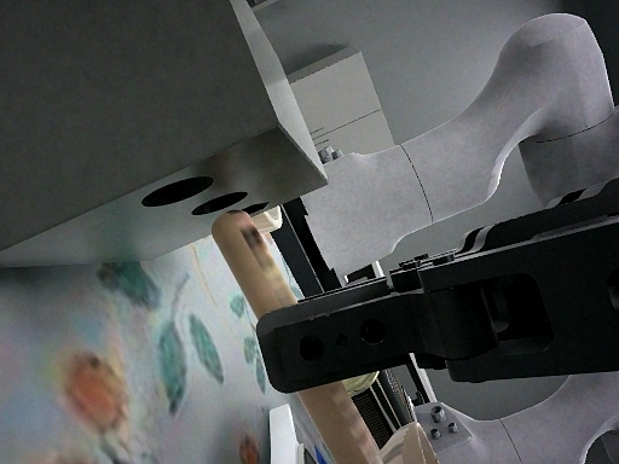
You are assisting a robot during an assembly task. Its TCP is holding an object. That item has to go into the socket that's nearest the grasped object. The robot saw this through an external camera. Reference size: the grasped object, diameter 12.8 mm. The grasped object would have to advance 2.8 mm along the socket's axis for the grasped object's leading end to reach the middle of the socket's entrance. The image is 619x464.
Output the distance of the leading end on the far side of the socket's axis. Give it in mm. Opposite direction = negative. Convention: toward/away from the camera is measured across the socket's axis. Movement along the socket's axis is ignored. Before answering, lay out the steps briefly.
Leading end at [224, 214], socket at [219, 203]
Gap along the axis ≈ 2.8 mm
Pushed straight in, it lands at [221, 206]
Its miss has a component of 3.1 px farther from the camera
Scale that way ≈ 0.7 px/mm
Offset = 3.1 / 0.7 = 4.4 mm
Answer: 4.4
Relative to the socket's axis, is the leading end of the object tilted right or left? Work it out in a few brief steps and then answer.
Leading end at [224, 214]
50 mm back along its center line: [306, 362]
If it were straight, that would be at [285, 371]
The difference has a component of 22.2 px right
At about 3.46 px/mm, that's 22.2 / 3.46 = 6.4 mm
Its rear end leans asin(6.4 / 50) = 7° that way, so its leading end points left
Answer: left
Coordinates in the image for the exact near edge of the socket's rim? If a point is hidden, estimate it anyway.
[217, 197]
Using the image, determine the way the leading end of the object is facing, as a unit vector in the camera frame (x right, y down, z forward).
[-0.49, -0.86, 0.12]
